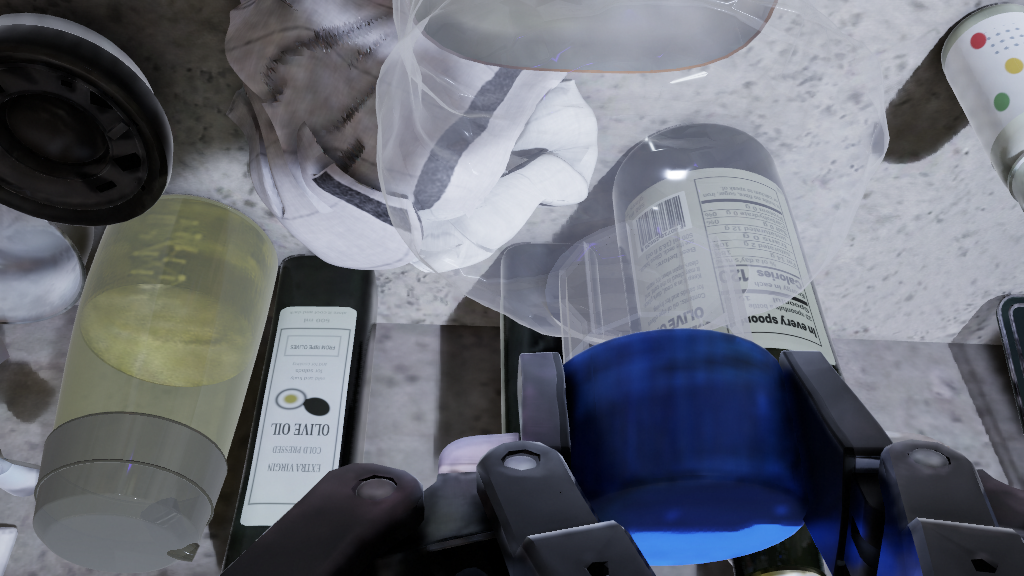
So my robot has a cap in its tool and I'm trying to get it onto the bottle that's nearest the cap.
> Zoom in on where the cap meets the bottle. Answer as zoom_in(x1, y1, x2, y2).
zoom_in(450, 136, 890, 576)
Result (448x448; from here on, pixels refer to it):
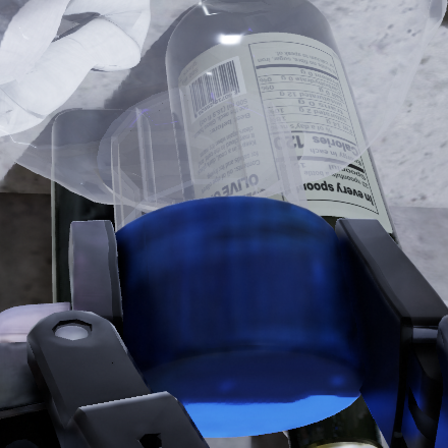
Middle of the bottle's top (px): [212, 238]
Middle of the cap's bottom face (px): [217, 254]
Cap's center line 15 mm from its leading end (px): [226, 333]
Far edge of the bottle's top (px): [220, 291]
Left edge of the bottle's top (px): [115, 251]
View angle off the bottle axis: 54.7°
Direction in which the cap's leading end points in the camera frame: [-0.01, -0.83, 0.56]
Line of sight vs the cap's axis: 62.2°
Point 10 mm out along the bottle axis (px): [218, 284]
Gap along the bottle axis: 7.4 mm
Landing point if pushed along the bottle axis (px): [212, 221]
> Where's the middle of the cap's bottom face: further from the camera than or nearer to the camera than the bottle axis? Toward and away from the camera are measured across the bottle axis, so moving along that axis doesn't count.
Nearer
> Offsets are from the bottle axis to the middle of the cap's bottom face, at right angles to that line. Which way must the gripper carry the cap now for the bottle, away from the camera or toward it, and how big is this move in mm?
Away from the camera, 5.4 mm.
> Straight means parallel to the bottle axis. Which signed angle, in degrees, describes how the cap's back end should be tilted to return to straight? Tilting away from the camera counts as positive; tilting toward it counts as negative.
-6.5°
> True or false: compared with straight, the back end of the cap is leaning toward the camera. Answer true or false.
false
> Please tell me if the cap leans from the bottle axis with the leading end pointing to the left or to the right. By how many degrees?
1.6° right
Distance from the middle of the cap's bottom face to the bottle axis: 5.4 mm
